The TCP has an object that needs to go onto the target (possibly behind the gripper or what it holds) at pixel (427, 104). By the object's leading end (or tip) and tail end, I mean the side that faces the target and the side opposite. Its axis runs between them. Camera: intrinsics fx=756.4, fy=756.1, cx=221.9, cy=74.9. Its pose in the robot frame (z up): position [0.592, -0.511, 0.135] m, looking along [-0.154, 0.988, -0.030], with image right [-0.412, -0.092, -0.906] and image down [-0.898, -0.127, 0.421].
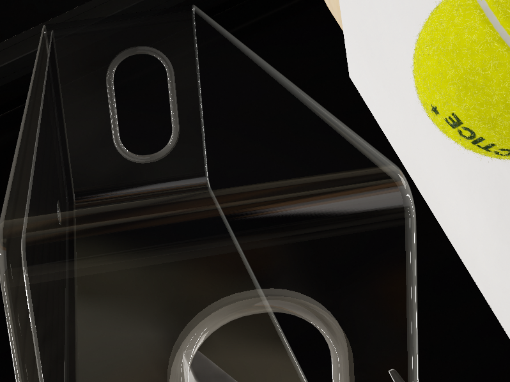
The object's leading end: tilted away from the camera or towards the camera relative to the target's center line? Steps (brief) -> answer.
If it were straight, the object would be seen about 89° from end-on
It's seen about 78° from end-on
Its tail end leans 89 - 78 = 11° towards the camera, so its leading end points away from the camera
So: Away

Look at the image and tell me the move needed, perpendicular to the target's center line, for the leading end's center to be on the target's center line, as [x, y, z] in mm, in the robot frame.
[0.5, -0.4, 0.0]

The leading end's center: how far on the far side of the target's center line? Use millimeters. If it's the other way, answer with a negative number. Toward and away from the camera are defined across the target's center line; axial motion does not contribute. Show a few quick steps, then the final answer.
Leading end at [260, 183], target at [427, 104]
Gap along the axis ≈ 65.3 mm
Pushed straight on, it lands at [427, 105]
Its miss has a component of 0.4 px away from the camera
Scale that way ≈ 0.72 px/mm
Offset = 0.4 / 0.72 = 0.6 mm
So: 0.6

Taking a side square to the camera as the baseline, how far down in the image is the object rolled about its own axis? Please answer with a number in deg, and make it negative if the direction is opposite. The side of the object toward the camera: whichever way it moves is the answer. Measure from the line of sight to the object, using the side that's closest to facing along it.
22

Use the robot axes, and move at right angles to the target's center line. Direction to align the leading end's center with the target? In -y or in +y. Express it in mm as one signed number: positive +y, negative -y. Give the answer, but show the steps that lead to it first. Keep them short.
Move down in the image ≈ -0.4 mm, along [-0.95, -0.30, 0.00]
Move away from the camera ≈ -0.5 mm, along [-0.30, 0.95, 0.00]
y: -0.4 × -0.3 + -0.5 × 0.95 = -0.4 mm
So: -0.4

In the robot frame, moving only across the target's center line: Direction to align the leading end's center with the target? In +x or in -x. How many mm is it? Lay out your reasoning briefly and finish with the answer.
Move down in the image ≈ -0.4 mm, along [-0.95, -0.30, 0.00]
Move away from the camera ≈ -0.5 mm, along [-0.30, 0.95, 0.00]
x: -0.4 × -0.95 + -0.5 × -0.3 = 0.5 mm
So: +x, 0.5 mm

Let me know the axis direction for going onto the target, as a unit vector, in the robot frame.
[0.00, 0.00, -1.00]

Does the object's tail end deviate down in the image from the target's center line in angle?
No

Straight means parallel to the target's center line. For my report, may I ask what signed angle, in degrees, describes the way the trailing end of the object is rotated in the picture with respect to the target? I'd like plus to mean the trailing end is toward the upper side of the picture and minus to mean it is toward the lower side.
+16°

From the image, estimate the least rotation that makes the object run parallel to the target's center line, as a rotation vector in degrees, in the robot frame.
[-5, -19, 0]

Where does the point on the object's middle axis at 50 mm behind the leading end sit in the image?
[118, 204]

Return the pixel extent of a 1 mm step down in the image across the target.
2.9

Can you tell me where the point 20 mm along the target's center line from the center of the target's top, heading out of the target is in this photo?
[376, 128]

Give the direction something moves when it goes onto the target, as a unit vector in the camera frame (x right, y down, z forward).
[0.91, -0.42, 0.03]

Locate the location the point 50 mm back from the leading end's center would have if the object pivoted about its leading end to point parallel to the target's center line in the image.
[131, 244]
